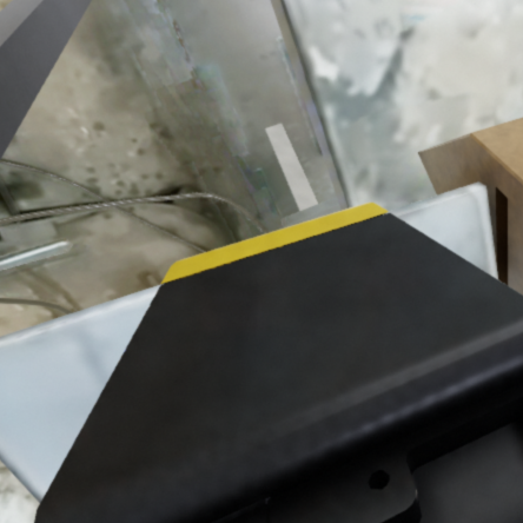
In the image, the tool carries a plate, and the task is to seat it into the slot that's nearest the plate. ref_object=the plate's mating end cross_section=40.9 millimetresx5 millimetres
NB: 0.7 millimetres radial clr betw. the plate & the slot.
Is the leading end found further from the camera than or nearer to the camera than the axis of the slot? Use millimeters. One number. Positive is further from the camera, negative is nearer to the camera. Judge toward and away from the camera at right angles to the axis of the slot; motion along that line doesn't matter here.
2.5

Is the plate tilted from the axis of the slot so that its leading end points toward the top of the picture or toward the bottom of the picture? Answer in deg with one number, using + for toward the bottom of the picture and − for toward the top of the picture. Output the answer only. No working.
0

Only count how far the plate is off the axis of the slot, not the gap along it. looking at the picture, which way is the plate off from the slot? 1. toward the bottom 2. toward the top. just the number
2

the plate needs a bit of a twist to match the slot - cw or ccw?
cw

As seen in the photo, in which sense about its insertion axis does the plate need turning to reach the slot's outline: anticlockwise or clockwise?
clockwise

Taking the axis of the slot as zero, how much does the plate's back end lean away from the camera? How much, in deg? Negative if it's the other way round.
0

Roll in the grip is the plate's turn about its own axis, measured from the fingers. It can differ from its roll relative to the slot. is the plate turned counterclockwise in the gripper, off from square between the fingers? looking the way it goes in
yes

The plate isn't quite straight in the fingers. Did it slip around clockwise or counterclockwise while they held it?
It slipped around counterclockwise, 17 degrees.
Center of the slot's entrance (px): (502, 252)
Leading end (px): (492, 248)
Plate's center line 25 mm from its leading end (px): (412, 278)
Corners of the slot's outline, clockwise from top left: (495, 186), (507, 198), (507, 309), (497, 296)
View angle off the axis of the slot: 69 degrees
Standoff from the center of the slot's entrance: 1.3 mm
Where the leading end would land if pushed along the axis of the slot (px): (496, 246)
